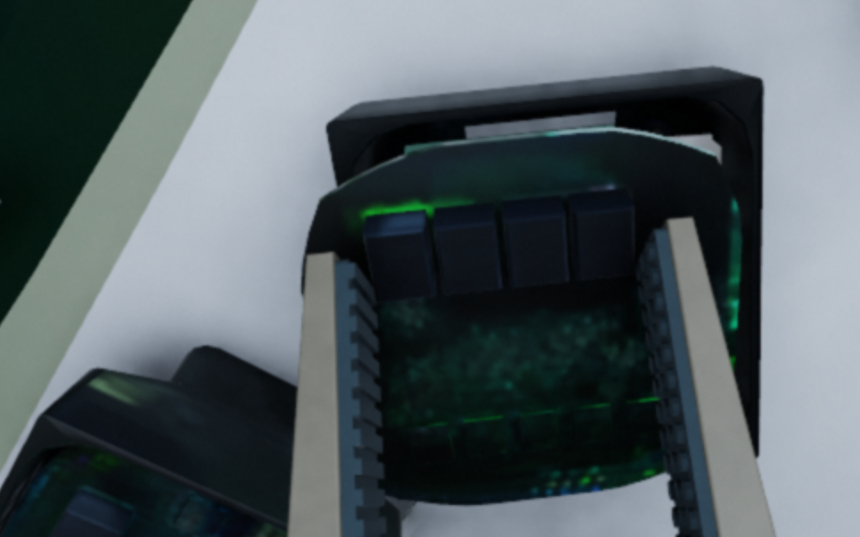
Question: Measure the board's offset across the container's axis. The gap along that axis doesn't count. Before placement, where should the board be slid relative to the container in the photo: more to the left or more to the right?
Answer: It should be slid more to the right.
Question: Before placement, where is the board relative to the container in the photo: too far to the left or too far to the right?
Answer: It's too far to the left.
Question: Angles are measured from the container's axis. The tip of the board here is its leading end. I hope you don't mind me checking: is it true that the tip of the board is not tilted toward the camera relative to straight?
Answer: No
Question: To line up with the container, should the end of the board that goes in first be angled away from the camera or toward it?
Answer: away
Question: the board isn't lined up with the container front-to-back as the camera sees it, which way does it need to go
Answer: back, away from the camera
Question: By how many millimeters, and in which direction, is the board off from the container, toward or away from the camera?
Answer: 4.0 mm toward the camera
